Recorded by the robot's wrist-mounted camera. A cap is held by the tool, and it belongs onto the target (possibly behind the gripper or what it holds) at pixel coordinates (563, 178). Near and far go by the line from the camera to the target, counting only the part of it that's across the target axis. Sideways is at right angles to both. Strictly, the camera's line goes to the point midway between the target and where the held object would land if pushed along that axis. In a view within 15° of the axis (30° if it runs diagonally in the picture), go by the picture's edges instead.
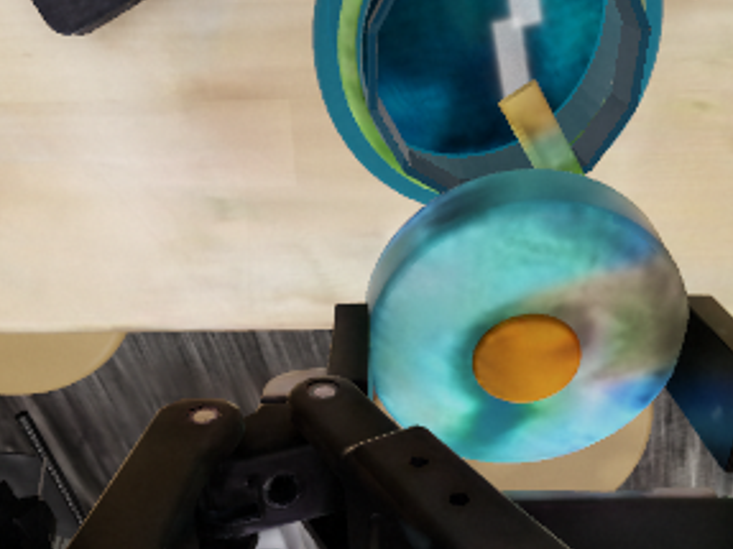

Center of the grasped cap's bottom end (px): [514, 311]
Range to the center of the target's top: 18.2 cm
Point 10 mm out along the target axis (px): [573, 192]
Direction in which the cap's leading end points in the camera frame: [-0.01, -0.63, 0.78]
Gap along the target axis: 17 mm
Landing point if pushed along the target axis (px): [503, 279]
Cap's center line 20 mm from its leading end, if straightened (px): [528, 355]
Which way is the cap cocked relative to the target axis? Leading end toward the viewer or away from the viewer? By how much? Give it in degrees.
Toward, 5°
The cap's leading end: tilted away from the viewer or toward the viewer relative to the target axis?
Toward
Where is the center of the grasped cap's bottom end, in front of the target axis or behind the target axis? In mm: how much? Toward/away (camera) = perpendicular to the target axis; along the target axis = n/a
Behind, 17 mm
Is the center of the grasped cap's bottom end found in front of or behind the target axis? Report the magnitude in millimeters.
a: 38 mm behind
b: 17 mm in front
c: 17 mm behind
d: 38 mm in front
c
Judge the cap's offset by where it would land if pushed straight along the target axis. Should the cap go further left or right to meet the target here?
right
